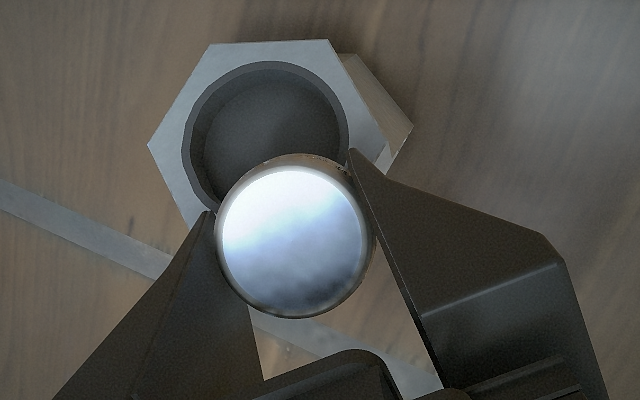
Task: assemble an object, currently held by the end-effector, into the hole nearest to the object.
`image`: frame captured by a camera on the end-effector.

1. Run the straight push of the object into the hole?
Not yet. Tilt the object's tail end 4 deg left and 14 deg up in the image, pivoting on its leading end. Move the object 1.4 cm left and 2.8 cm up in the image. Then guide it straight in.
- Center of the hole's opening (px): (263, 142)
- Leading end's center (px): (300, 230)
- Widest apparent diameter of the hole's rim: 154 px
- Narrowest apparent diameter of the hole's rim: 144 px
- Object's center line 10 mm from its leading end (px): (295, 236)
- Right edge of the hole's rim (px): (340, 139)
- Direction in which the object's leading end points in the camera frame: [0.09, -0.09, 0.99]
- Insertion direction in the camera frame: [0.16, 0.16, 0.97]
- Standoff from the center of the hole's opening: 1.3 cm
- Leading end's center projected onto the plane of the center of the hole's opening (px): (308, 236)
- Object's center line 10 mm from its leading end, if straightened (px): (292, 226)
